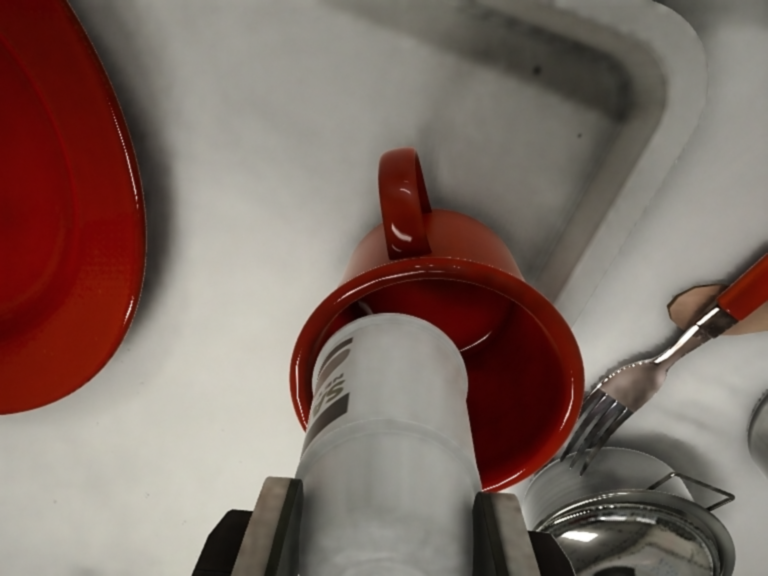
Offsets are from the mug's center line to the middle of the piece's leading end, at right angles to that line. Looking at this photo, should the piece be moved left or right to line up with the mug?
It should be moved right.
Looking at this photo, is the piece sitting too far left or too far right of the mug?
It's sitting too far left.
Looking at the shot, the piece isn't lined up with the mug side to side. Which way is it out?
Left
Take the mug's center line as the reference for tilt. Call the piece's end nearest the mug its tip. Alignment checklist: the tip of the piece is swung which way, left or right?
left
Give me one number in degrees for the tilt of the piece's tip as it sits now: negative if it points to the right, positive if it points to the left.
+4°
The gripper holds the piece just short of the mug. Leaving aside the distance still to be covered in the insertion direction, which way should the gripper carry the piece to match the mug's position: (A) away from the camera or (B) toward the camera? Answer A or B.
A
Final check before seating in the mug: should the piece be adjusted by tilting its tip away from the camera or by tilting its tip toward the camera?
It should be adjusted by tilting its tip 7° toward the camera.
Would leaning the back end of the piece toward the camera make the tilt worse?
Yes
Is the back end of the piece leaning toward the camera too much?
Yes
